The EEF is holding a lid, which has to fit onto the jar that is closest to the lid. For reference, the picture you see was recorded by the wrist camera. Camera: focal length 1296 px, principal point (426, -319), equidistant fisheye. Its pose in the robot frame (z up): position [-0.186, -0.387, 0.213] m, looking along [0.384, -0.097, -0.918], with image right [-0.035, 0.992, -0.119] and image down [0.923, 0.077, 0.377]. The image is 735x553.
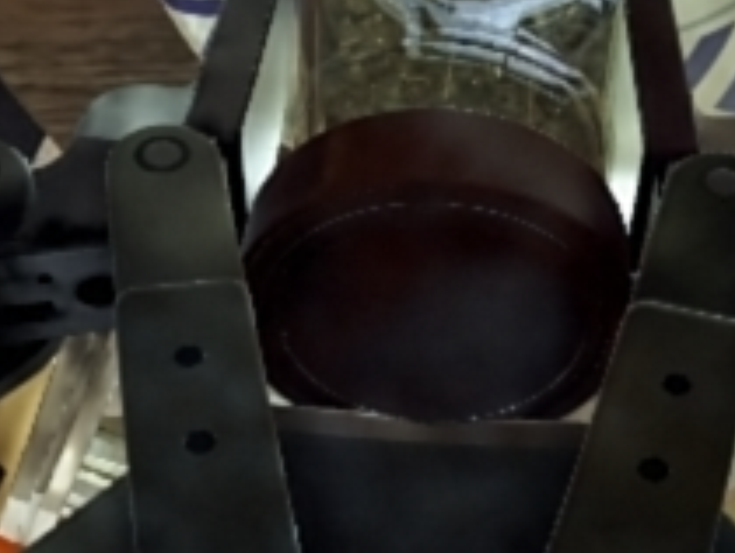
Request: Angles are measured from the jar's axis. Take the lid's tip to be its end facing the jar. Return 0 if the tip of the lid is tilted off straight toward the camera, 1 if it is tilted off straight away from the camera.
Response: 1
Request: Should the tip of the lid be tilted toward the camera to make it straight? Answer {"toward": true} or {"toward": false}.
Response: {"toward": true}
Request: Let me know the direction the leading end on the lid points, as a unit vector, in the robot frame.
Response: [0.06, -0.07, -1.00]
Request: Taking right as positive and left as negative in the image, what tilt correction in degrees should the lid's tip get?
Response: 4°
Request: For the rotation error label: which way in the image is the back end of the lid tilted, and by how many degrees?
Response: Right, 4°
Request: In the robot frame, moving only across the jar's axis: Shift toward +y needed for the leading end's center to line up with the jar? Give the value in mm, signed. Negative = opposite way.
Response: -0.3
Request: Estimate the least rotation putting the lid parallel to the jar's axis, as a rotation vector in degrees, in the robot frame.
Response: [4, 4, 0]
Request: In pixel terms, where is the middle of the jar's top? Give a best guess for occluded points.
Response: (440, 216)
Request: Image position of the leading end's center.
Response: (436, 252)
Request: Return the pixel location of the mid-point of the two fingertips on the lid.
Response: (450, 9)
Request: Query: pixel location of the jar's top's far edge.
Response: (424, 314)
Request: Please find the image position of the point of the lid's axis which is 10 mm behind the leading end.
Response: (432, 315)
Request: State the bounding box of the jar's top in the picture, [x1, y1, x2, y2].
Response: [282, 98, 600, 316]
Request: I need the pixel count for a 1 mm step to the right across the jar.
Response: 8.7
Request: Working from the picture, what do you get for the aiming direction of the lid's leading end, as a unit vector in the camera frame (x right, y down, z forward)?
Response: [0.05, -0.32, 0.95]
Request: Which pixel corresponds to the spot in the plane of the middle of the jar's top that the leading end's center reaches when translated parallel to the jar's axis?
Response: (442, 214)
